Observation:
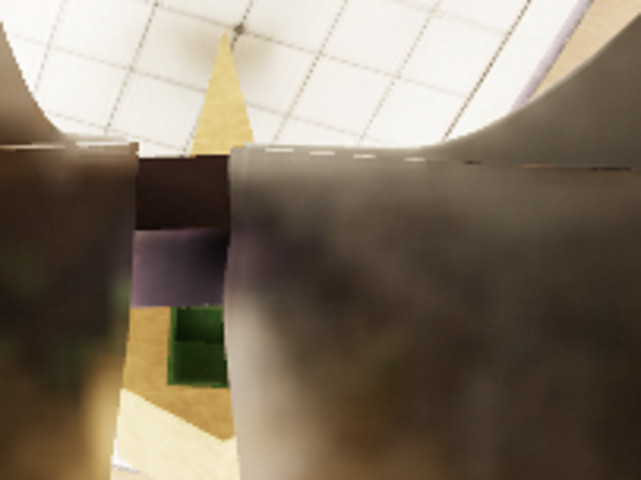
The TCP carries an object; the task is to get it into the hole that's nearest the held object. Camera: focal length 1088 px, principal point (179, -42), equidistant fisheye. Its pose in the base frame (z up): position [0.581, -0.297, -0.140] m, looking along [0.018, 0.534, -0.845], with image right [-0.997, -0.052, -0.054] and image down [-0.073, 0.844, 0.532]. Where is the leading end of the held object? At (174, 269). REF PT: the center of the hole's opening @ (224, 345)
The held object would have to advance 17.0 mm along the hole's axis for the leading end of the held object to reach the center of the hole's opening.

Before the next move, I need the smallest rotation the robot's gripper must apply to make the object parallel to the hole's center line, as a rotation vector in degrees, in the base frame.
[-1, 0, 0]

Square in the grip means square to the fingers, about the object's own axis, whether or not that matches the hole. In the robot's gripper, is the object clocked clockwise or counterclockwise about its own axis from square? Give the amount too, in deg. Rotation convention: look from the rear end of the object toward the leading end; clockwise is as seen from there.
Counterclockwise, 6°

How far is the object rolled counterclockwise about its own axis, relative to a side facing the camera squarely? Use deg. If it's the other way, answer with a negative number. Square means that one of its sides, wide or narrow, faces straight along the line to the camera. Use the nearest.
+9

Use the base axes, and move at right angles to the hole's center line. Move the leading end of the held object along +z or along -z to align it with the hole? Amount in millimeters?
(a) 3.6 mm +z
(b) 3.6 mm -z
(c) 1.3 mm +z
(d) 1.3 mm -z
b

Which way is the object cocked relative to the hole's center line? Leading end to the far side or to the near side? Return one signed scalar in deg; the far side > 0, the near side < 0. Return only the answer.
-1

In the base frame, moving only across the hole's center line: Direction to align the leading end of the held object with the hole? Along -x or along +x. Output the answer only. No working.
-x

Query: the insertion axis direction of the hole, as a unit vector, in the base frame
[0.00, 1.00, 0.00]

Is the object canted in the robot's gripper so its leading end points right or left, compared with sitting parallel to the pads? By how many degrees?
0°

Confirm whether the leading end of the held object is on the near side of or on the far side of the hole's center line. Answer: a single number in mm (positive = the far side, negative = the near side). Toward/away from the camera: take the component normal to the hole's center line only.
-3.9

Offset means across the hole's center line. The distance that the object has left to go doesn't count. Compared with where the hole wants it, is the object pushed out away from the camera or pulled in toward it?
Pulled in

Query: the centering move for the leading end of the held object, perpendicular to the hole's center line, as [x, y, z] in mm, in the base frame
[-6.3, 0.0, -3.6]

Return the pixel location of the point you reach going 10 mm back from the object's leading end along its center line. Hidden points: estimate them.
(180, 199)

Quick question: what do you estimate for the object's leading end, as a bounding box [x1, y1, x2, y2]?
[118, 232, 234, 309]

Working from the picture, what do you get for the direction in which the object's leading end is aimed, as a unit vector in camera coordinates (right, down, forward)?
[-0.06, 0.85, 0.52]

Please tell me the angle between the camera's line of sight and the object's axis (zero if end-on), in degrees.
43°

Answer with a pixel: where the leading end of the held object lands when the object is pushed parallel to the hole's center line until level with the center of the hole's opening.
(167, 366)

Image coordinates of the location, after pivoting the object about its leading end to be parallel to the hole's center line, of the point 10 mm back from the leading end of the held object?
(179, 201)
